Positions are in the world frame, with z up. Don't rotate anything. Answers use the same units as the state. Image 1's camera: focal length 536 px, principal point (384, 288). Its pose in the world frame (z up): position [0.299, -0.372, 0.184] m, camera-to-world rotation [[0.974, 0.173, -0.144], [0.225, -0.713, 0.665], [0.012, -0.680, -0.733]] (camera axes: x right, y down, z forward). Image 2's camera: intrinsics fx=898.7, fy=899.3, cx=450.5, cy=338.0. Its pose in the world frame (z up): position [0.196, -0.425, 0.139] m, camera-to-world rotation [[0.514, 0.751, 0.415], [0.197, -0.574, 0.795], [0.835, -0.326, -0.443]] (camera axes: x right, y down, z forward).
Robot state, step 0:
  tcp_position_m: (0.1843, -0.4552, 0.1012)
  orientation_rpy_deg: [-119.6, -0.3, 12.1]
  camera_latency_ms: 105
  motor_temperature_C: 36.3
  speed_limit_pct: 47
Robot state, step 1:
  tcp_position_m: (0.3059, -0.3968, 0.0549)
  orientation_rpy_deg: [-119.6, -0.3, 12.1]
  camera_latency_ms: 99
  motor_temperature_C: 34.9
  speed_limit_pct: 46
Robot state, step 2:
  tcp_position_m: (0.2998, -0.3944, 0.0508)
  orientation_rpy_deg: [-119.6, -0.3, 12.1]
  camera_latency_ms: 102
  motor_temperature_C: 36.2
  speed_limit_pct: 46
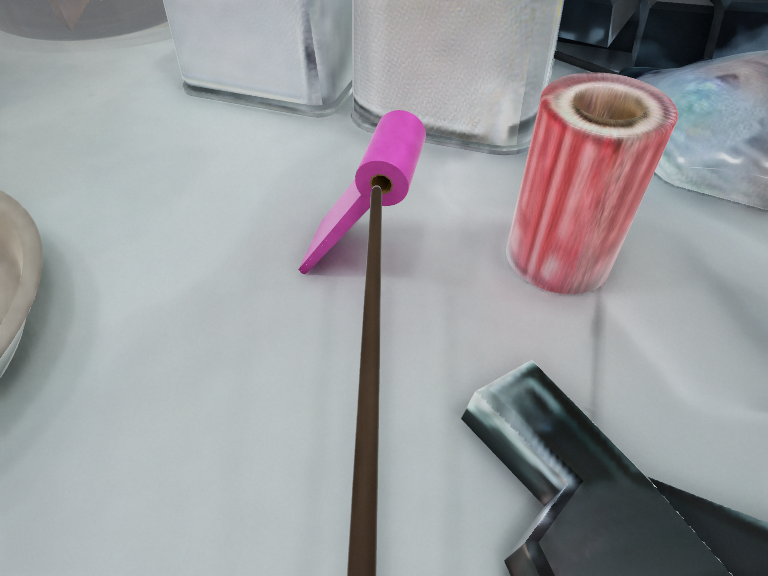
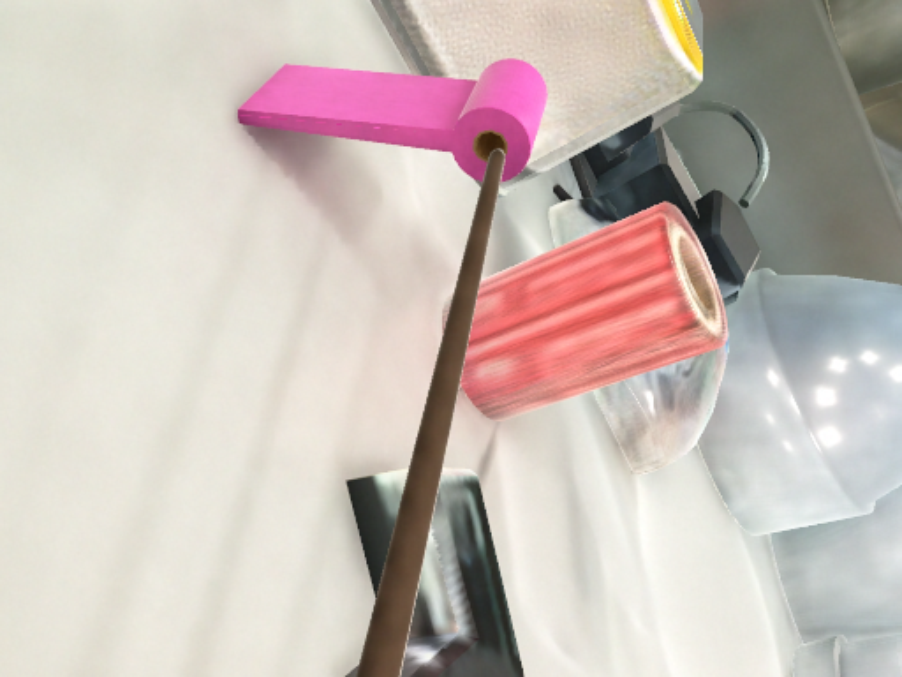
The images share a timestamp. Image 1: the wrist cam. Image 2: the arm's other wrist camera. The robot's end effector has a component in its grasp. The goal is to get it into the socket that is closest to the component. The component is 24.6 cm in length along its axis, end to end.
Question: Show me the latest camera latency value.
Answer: 102 ms

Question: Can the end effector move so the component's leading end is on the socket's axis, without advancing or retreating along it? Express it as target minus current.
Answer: (-0.0001, 0.0000, -0.0038)
